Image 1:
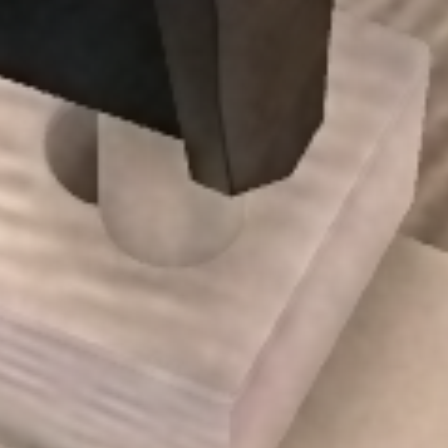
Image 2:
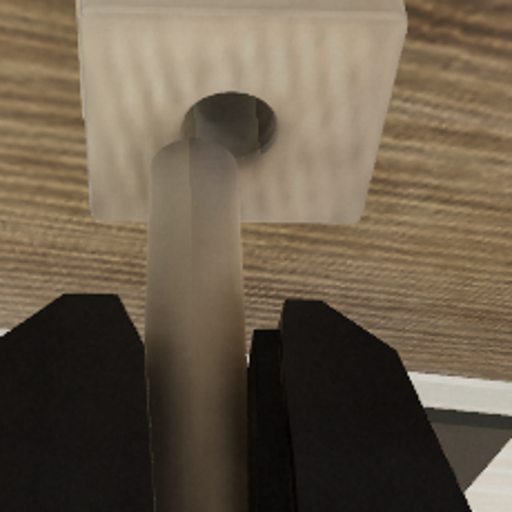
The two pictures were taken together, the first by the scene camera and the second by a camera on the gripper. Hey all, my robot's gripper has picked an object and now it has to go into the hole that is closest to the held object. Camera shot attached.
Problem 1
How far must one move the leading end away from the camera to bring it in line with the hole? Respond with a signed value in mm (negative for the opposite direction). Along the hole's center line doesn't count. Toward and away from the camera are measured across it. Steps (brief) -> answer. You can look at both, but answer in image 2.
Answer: Image 2: leading end at [193, 168], hole at [230, 131]
Image 1: leading end at [173, 209], hole at [123, 142]
Let g be the gap along the axis, d the offset away from image 2's camera, and s the offset to the right in image 2
s ≈ -3.9 mm
In image 2 it looks 3.7 mm out along the axis: 0.69 g + 0.73 d + 0.02 s = 3.7
In image 1 it looks 3.1 mm across the axis (right is positive): 0.93 d + 0.37 s = 3.1
Solving: g = 0.3 mm, d = 4.9 mm
Final answer: -4.9

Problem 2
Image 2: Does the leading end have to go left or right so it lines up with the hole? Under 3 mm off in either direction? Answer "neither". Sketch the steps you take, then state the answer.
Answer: Leading end at [193, 168], hole at [230, 131]
Gap along the axis ≈ 0.3 mm
Pushed straight in, it lands at [193, 166]
Its miss has a component of 37.6 px left
Scale that way ≈ 9.71 px/mm
Offset = 37.6 / 9.71 = 3.9 mm
Final answer: Right
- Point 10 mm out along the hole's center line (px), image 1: [122, 43]
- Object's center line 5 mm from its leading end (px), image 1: [175, 162]
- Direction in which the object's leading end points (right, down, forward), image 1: [0.07, 0.51, 0.86]
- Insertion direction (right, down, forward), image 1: [0.08, 0.52, 0.85]
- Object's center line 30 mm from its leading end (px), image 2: [196, 419]
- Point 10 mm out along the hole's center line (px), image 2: [233, 203]
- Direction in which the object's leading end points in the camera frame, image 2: [-0.06, -0.76, 0.65]
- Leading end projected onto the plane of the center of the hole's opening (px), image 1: [173, 212]
